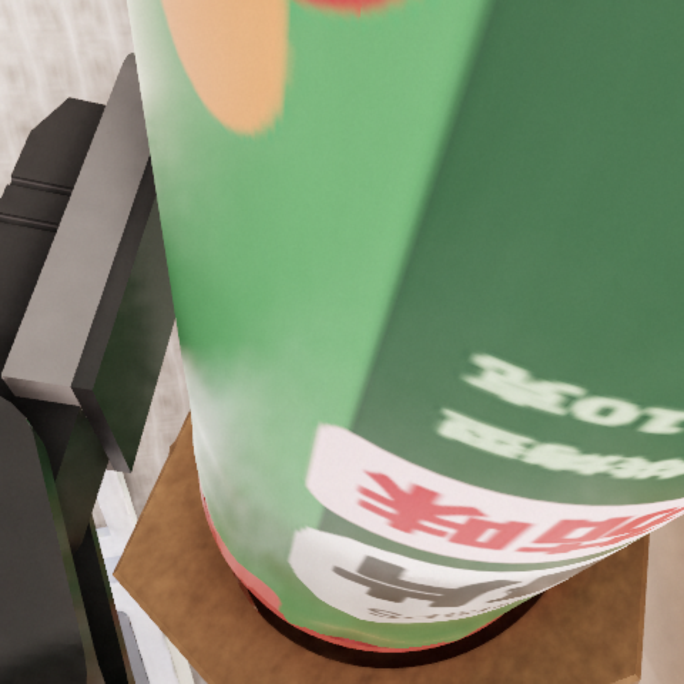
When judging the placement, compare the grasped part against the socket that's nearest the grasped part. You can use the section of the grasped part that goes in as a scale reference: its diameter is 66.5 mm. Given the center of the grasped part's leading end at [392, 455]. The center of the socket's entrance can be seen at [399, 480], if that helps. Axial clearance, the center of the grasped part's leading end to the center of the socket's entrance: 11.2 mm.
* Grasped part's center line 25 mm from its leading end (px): [419, 401]
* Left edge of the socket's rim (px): [221, 527]
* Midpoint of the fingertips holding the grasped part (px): [489, 191]
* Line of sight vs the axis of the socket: 27.2°
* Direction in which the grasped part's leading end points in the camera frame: [-0.24, 0.46, 0.86]
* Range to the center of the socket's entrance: 15.3 cm
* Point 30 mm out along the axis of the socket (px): [379, 397]
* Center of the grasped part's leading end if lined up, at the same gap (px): [392, 452]
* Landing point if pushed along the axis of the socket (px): [399, 483]
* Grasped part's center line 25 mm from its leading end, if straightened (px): [373, 379]
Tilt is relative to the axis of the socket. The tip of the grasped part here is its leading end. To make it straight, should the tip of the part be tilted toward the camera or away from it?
The tip should be tilted 12.3° toward the camera.
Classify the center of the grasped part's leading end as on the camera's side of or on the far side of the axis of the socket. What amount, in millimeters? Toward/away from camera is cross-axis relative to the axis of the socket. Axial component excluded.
1 mm to the camera's side
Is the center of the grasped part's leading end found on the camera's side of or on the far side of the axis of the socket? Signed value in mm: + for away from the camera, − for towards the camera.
-1
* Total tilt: 18.5°
